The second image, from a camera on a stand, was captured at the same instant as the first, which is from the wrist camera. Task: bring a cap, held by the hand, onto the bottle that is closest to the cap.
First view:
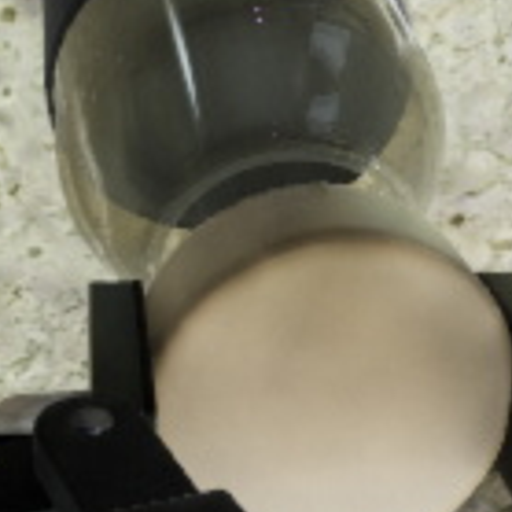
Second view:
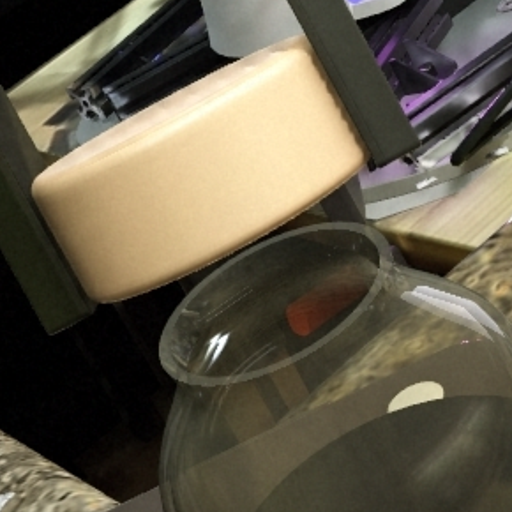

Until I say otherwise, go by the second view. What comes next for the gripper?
Tilt the cap's back end 17° closer to the camera, pivoting on its leading end. Move the cap 2.6 mm farther from the camera. Then push it straight on.
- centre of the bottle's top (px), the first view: (283, 260)
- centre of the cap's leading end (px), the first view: (306, 344)
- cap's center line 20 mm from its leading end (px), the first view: (333, 413)
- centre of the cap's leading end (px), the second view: (235, 225)
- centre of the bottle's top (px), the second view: (273, 299)
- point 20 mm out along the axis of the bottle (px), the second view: (218, 199)
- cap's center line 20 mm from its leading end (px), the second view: (173, 111)
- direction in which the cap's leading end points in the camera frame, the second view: [0.47, 0.87, 0.12]
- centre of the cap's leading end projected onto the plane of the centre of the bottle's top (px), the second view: (279, 304)
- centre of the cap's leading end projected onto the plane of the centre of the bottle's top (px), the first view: (287, 273)
